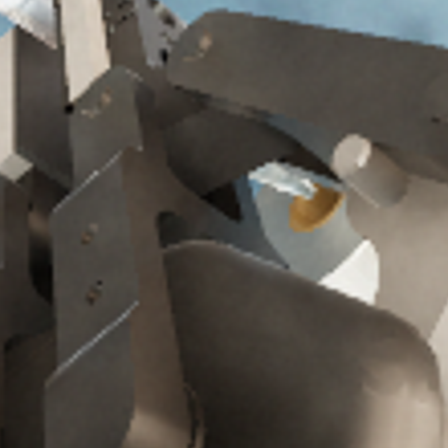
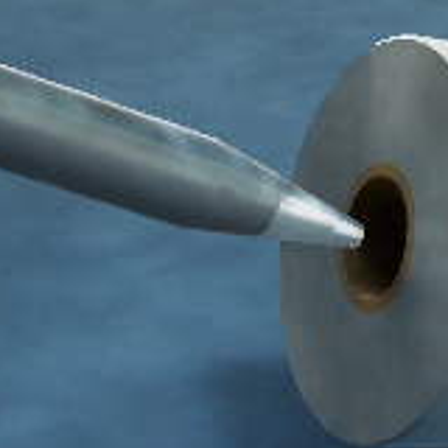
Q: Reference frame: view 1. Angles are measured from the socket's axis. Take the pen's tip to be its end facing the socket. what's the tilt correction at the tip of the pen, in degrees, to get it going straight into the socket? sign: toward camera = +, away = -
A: +12°
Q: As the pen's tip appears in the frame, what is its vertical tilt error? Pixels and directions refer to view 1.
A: Tip tilted up
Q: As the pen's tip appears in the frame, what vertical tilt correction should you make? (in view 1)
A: Tip tilted down
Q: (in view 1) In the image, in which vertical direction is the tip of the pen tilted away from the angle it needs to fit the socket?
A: Up
